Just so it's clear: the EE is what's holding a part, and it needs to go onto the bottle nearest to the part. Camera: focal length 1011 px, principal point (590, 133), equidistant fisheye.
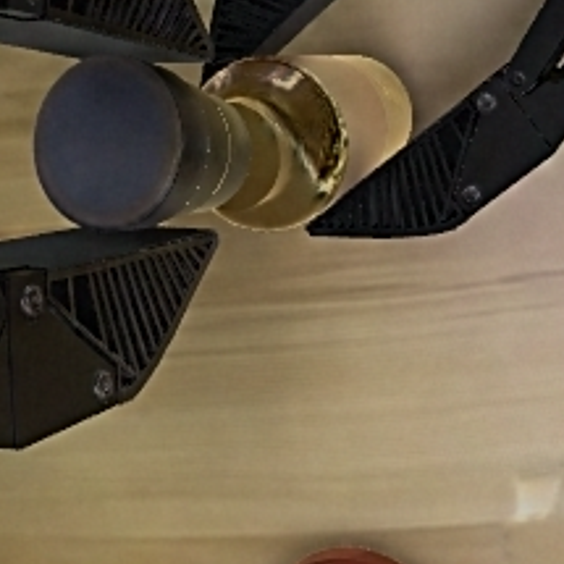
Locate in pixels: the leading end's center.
(197, 152)

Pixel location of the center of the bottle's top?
(228, 156)

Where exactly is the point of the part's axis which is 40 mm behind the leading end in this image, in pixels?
(115, 145)

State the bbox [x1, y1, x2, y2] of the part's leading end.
[146, 92, 251, 211]

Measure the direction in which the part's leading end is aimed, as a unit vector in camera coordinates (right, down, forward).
[0.02, 0.05, 1.00]

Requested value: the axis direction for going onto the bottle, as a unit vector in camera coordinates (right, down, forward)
[-0.04, -0.08, 1.00]

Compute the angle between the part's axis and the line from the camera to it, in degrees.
23.6 degrees

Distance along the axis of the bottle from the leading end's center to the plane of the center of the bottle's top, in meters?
0.0050 m

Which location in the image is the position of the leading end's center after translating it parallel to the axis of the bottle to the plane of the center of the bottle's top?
(205, 149)

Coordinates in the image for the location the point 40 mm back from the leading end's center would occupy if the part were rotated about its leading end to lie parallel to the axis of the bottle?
(127, 172)

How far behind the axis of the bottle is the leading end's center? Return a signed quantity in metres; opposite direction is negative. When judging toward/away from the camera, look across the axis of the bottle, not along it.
0.0051

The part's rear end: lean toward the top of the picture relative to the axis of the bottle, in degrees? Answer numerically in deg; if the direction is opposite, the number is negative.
7.9

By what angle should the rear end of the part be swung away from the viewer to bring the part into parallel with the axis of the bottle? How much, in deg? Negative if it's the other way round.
-1.6

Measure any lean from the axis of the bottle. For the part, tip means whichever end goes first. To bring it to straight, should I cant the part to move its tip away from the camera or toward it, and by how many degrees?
Tip away from the camera, 1.6°
